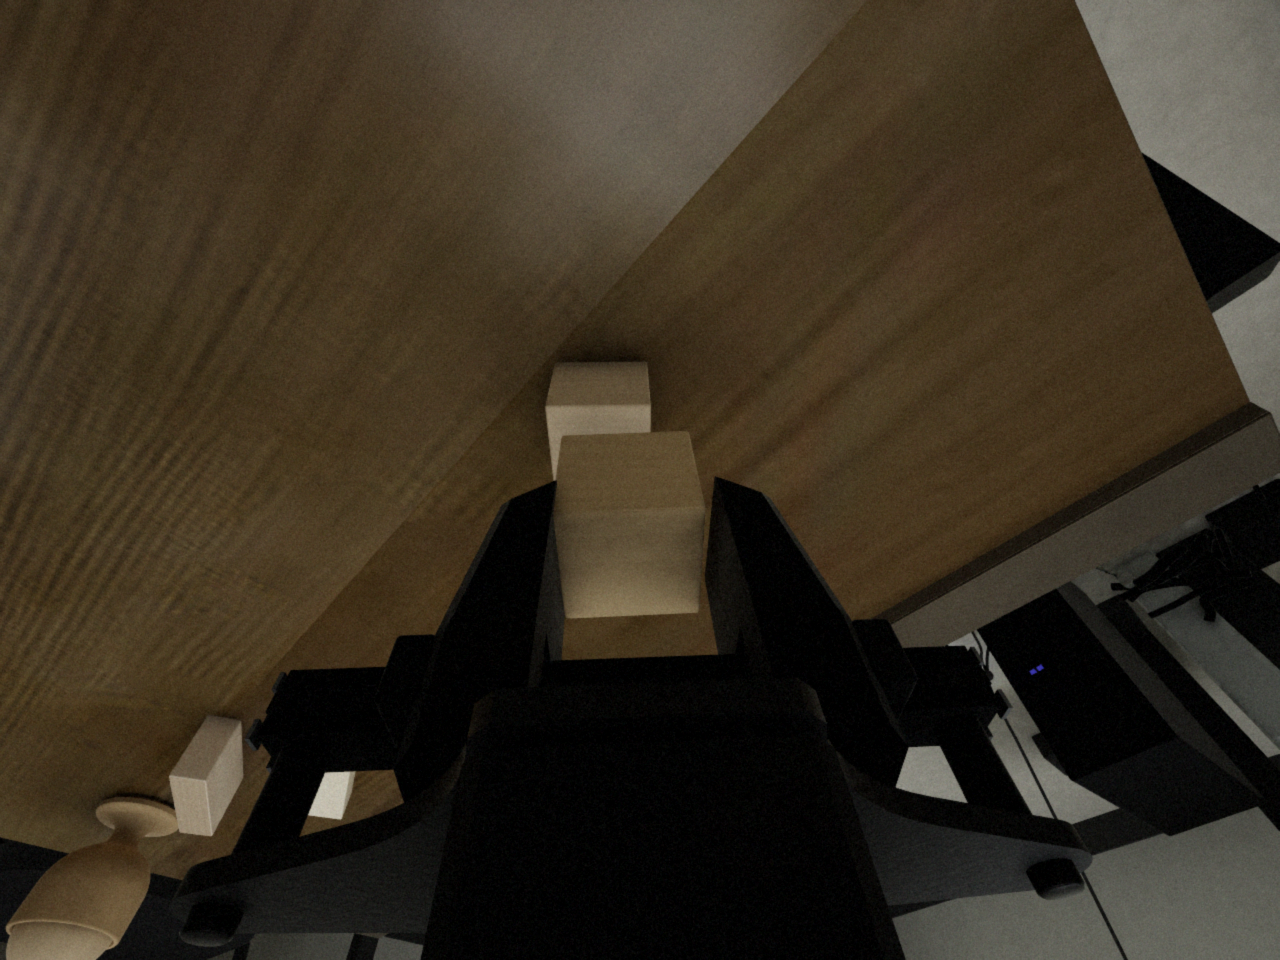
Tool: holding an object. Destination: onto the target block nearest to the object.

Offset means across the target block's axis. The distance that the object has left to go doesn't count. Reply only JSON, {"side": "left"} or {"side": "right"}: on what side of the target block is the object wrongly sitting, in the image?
{"side": "right"}

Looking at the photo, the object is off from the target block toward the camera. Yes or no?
Yes

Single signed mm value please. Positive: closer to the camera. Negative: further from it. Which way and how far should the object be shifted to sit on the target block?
-8
